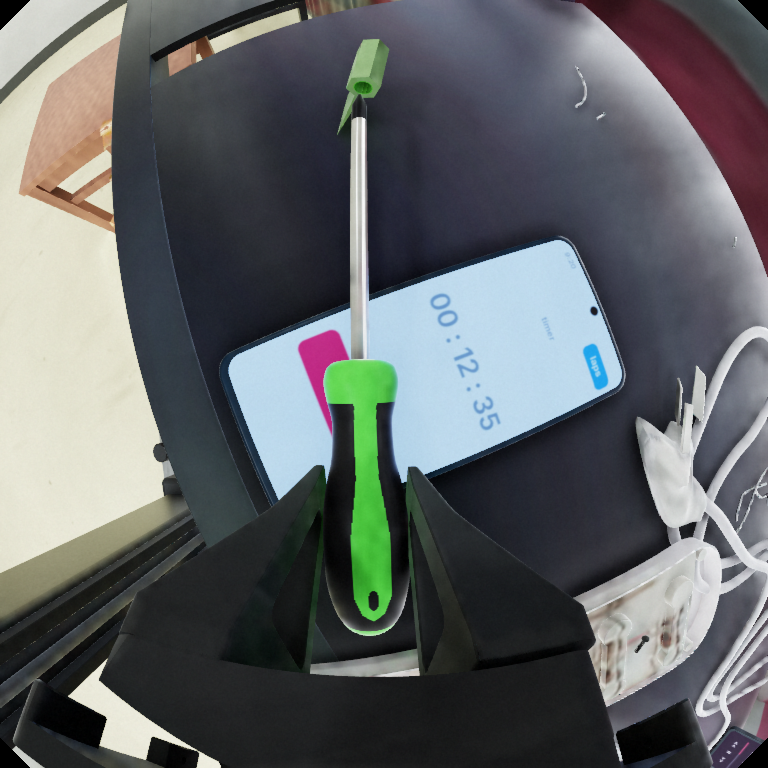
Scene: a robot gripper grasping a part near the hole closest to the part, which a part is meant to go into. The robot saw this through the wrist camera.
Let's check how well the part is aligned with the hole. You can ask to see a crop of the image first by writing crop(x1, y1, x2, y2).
crop(300, 50, 400, 150)
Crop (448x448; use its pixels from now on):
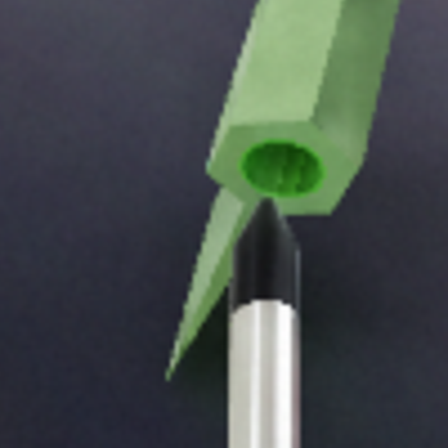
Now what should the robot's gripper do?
Swing the part's rear end 8° left, pivoting on its leading end. Move the part 1 mm right and 2 mm to the far side. Then push it straight in.
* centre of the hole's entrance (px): (282, 169)
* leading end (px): (266, 202)
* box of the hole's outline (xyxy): [243, 142, 321, 195]
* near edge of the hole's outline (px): (289, 142)
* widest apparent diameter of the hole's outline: 79 px
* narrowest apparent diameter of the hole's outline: 53 px
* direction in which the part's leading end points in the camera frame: [-0.02, -1.00, 0.01]
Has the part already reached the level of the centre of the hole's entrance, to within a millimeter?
no
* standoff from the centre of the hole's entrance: 8 mm
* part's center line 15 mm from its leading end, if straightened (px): (238, 313)
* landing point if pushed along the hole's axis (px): (279, 152)
